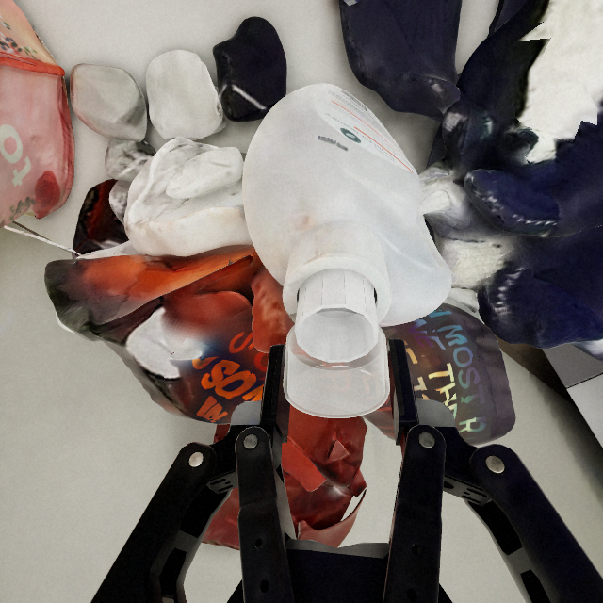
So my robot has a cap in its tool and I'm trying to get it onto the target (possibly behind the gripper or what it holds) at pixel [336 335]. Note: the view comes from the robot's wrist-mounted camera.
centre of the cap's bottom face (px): [335, 344]
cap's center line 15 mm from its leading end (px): [335, 372]
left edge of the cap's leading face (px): [286, 344]
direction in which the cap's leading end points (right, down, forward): [0.06, -0.72, 0.69]
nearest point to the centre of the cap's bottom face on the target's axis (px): [336, 343]
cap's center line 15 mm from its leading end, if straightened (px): [335, 370]
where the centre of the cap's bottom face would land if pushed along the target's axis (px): [335, 336]
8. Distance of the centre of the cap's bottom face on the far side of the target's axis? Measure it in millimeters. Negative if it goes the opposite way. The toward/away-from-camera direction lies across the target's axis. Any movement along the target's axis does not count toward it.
0
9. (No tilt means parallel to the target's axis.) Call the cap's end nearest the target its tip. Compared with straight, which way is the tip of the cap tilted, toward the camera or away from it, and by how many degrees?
Toward the camera, 6°
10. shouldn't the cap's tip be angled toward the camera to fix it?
no
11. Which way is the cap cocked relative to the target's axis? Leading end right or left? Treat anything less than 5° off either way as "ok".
ok
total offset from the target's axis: 1 mm
